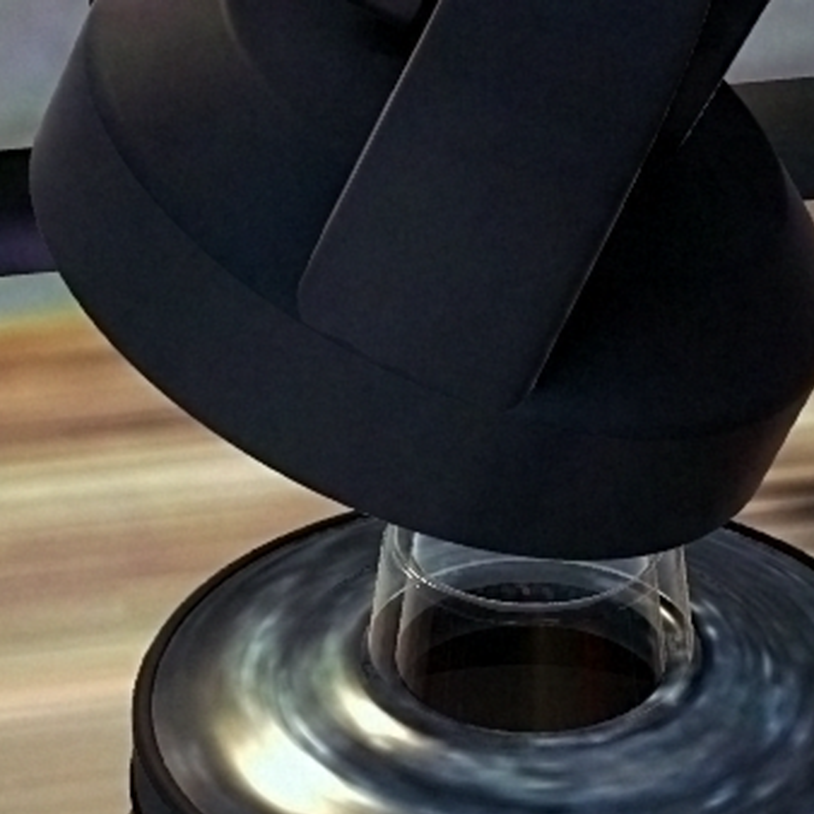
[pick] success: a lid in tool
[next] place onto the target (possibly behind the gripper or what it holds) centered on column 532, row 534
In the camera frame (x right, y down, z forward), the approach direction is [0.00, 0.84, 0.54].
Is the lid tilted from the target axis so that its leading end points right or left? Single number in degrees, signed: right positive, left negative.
-23

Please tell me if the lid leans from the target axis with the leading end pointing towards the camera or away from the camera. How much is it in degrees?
5° away

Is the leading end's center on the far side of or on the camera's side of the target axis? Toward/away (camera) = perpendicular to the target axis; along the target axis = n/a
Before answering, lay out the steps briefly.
Leading end at (409, 291), target at (532, 534)
Gap along the axis ≈ 18.2 mm
Pushed straight on, it lands at (410, 457)
Its miss has a component of 76.4 px away from the camera
Scale that way ≈ 5.46 px/mm
Offset = 76.4 / 5.46 = 14.0 mm
Final answer: far side

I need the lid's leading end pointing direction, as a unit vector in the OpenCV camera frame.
[-0.39, 0.73, 0.56]

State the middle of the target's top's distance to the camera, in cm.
36.5 cm

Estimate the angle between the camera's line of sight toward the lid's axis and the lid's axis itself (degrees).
59
